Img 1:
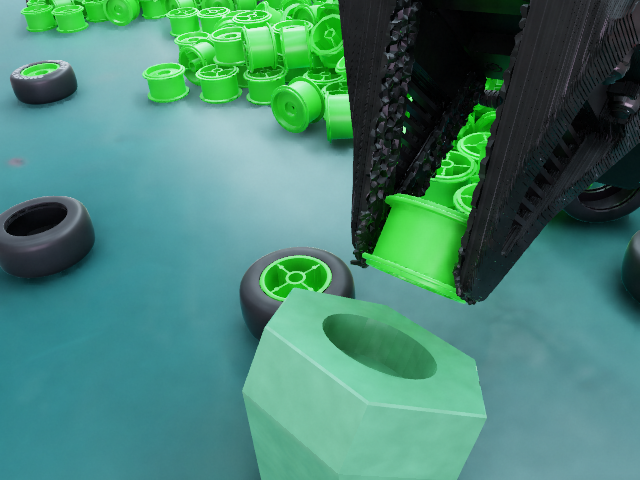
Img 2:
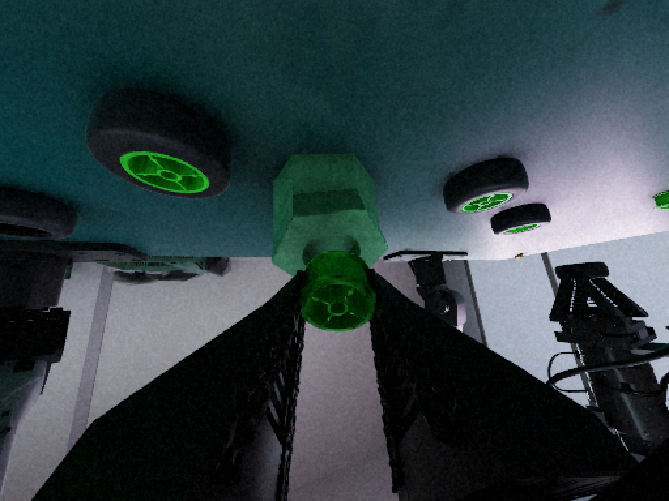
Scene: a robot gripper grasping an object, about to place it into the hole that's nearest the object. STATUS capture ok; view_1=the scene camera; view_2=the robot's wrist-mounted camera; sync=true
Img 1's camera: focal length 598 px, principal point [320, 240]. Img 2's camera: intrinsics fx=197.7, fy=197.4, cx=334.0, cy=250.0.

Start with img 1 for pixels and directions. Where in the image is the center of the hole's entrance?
[379, 344]

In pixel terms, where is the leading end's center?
[414, 283]

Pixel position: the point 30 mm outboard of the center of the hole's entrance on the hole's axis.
[418, 252]

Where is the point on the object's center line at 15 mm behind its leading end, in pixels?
[433, 236]

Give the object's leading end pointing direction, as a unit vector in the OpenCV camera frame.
[-0.38, 0.92, -0.04]

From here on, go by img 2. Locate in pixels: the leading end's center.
[337, 276]

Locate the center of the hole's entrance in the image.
[331, 255]

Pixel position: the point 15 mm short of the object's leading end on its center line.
[337, 297]

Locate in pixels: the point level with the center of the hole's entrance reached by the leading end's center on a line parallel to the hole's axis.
[332, 249]

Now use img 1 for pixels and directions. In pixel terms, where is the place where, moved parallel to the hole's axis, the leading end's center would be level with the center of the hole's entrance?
[389, 342]

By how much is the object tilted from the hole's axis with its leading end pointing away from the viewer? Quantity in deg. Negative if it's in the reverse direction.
-17

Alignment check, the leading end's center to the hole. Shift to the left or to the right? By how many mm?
left, 2.4 mm

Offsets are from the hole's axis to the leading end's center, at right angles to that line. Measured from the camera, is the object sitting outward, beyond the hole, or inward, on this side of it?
Outward

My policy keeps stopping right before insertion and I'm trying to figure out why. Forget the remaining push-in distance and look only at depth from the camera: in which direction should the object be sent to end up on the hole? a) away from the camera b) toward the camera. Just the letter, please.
b
